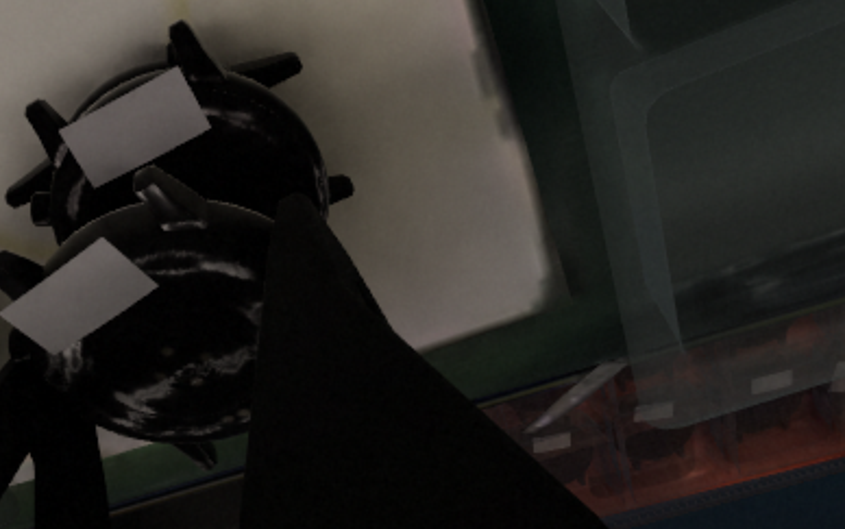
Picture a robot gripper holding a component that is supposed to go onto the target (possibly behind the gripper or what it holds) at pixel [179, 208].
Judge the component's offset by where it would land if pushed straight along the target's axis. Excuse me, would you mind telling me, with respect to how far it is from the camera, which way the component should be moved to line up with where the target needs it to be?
Nearer the camera
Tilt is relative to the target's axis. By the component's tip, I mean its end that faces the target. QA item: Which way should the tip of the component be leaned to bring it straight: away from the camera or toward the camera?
The tip should be leaned 11° away from the camera.
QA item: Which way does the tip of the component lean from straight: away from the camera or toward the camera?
The tip leans 11° toward the camera.
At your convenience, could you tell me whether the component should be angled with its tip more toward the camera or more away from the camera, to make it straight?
Away
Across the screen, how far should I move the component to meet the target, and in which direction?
0.7 mm to the right
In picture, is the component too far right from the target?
No
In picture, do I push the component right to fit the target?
Yes
